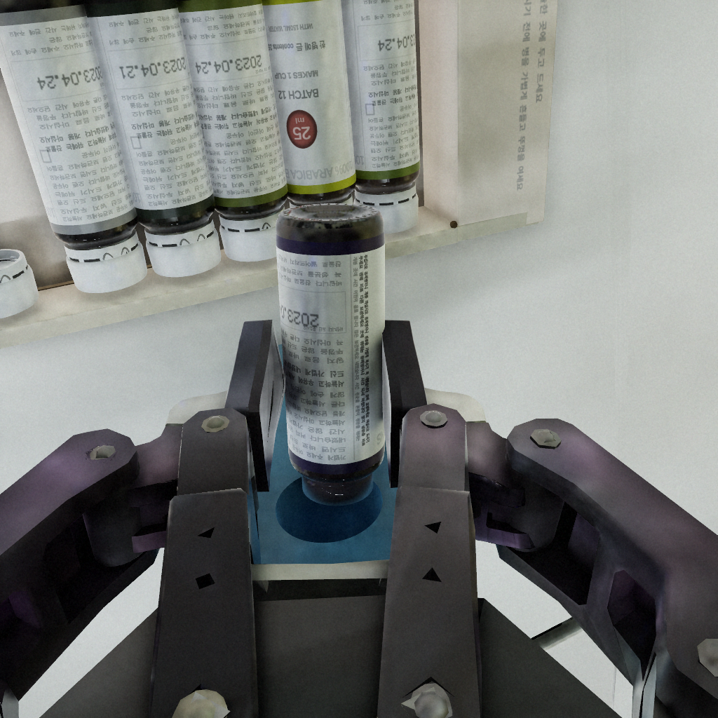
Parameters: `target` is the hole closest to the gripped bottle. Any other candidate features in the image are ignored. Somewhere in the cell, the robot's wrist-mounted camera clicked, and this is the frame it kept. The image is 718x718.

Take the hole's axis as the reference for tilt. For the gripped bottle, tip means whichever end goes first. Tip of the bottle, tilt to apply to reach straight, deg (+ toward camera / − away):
-7°

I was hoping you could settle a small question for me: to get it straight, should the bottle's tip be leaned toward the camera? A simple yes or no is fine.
No

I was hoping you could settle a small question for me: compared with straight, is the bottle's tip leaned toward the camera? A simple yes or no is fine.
Yes

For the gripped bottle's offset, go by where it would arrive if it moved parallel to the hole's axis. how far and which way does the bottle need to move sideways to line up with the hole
2.9 mm left

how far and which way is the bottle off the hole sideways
2.9 mm right

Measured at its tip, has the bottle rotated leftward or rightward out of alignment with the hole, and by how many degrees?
Leftward, 5°

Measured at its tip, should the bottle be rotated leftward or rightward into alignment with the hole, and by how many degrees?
Rightward, 5°
